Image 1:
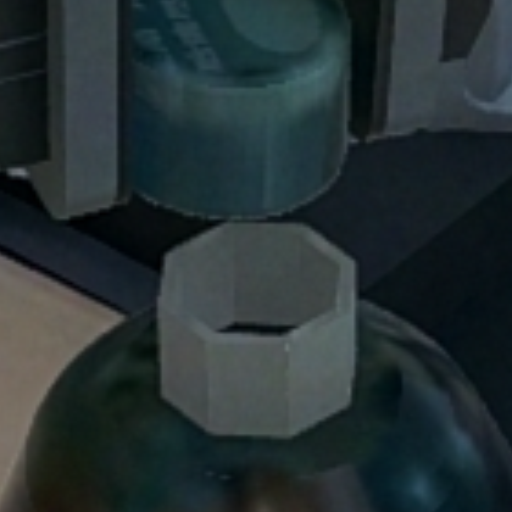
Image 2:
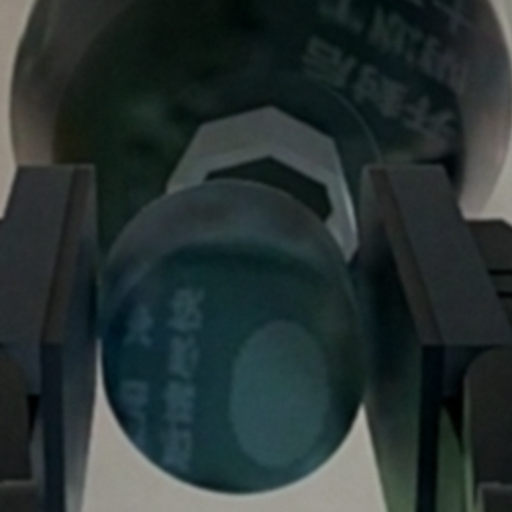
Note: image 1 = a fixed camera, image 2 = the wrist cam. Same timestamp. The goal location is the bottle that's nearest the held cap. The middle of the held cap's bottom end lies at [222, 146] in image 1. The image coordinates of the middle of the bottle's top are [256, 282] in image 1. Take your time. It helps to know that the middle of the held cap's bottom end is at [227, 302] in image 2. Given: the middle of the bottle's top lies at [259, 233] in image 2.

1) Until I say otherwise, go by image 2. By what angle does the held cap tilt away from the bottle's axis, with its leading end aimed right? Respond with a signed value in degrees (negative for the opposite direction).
-3

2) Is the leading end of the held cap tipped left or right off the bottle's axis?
left

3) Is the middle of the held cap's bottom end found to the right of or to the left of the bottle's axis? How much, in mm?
left, 3 mm

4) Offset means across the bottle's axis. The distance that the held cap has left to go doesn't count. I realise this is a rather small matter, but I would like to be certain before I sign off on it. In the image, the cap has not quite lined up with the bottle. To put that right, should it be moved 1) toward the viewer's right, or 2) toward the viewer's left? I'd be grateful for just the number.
1
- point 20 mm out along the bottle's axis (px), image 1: [252, 118]
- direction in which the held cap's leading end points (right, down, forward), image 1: [-0.01, 0.74, 0.67]
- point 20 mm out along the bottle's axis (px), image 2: [260, 313]
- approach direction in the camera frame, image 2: [0.06, -0.26, 0.96]
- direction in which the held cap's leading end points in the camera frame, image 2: [0.00, -0.26, 0.97]
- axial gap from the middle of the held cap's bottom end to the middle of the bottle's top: 18 mm
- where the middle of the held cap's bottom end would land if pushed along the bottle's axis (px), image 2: [229, 233]
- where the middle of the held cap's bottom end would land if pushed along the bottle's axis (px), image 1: [227, 291]

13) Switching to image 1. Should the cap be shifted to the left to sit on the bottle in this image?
No

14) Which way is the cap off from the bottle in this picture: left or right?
left

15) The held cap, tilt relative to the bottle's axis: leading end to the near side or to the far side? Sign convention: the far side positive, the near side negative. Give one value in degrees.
-1
